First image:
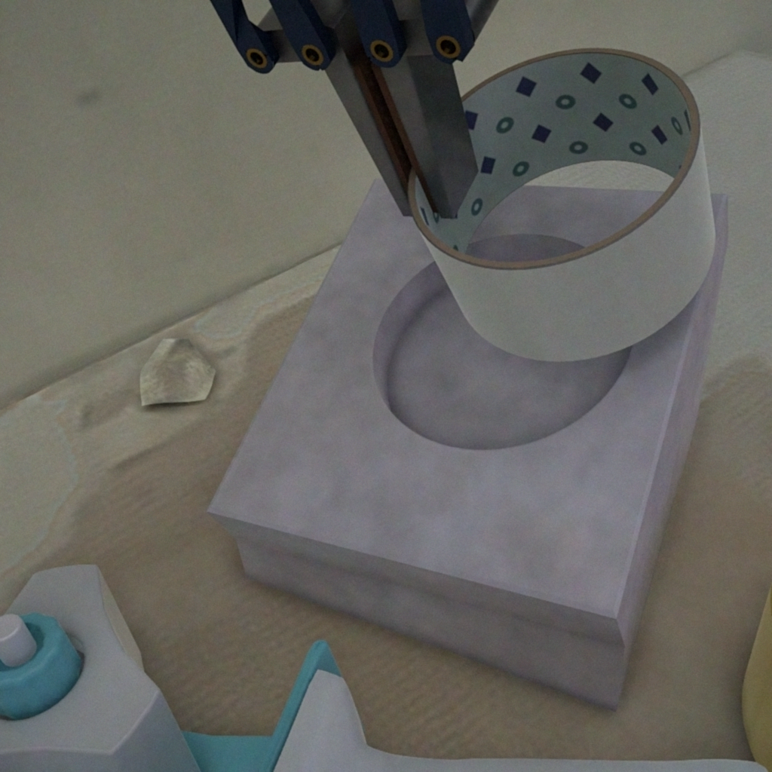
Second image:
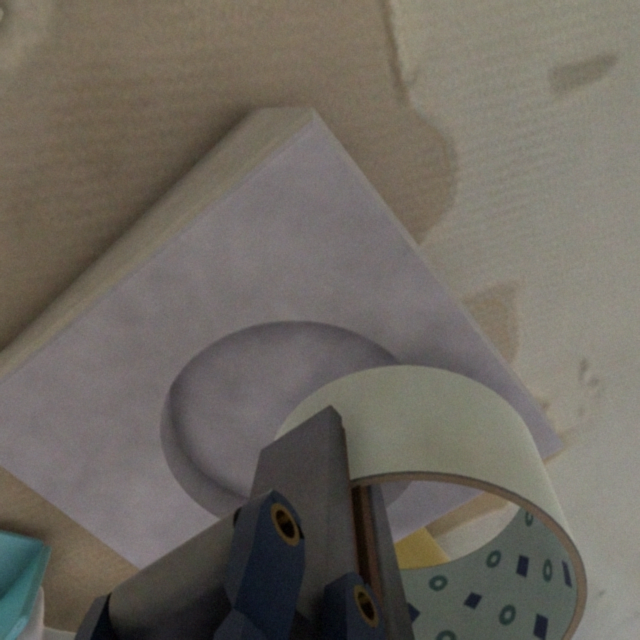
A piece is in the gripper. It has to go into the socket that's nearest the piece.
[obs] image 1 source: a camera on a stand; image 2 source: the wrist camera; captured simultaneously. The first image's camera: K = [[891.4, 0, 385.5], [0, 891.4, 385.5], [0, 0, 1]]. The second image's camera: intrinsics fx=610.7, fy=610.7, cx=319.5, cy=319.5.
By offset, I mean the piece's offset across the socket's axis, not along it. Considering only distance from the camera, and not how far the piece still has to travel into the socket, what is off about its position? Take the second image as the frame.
It is too far from the camera
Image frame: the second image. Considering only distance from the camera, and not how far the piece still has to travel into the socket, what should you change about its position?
Move it closer to the camera
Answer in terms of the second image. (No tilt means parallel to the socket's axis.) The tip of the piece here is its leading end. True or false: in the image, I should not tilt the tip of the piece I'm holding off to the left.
False
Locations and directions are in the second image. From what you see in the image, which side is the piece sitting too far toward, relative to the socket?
The right
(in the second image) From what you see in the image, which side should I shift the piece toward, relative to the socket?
The left
